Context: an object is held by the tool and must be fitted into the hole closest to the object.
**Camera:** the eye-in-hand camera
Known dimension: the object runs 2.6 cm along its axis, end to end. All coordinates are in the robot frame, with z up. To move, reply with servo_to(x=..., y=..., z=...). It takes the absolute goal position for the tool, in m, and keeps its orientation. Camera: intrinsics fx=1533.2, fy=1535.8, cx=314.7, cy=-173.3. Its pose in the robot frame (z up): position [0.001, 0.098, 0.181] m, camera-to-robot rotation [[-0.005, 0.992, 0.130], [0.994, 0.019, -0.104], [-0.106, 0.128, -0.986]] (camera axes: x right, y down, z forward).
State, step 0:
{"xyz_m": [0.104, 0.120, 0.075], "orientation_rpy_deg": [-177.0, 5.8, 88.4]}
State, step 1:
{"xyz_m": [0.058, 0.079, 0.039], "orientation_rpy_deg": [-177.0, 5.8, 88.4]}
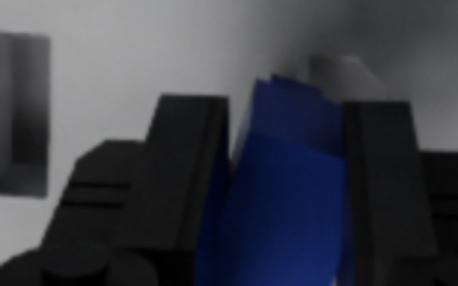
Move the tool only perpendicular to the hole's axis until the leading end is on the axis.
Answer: servo_to(x=0.057, y=0.085, z=0.039)
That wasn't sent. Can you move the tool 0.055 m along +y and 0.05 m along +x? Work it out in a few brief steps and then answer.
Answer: Now at [0.058, 0.079, 0.039]
Move by [0.050, 0.055, 0.000]
x: 0.058 + 0.050 = 0.108
y: 0.079 + 0.055 = 0.134
z: 0.039 + 0.000 = 0.039
So: servo_to(x=0.108, y=0.134, z=0.039)
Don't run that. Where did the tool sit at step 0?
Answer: [0.104, 0.120, 0.075]
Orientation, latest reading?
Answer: [-177.0, 5.8, 88.4]
